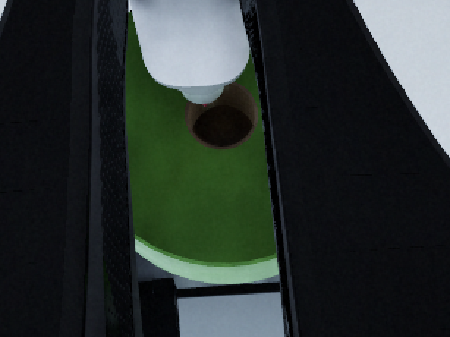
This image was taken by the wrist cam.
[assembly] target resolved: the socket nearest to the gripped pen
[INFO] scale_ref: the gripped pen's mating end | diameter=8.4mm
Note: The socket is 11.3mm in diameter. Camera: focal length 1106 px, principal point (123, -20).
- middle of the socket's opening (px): (221, 114)
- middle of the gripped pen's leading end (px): (205, 105)
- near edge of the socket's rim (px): (225, 146)
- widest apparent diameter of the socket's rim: 67 px
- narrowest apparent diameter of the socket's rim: 63 px
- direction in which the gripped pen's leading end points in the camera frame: [0.12, 0.52, 0.84]
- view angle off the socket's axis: 18°
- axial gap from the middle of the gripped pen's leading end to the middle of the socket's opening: 0.15 cm
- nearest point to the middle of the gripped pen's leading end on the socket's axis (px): (221, 111)
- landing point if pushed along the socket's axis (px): (205, 107)

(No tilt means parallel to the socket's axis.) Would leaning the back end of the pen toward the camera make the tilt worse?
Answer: No

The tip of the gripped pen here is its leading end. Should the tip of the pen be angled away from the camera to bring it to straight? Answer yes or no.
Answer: yes

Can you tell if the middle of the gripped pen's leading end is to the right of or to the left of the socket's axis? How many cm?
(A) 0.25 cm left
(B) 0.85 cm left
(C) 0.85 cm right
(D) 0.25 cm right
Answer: A

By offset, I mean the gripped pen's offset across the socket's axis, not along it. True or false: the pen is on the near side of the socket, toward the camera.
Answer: False

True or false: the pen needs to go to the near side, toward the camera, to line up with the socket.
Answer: True
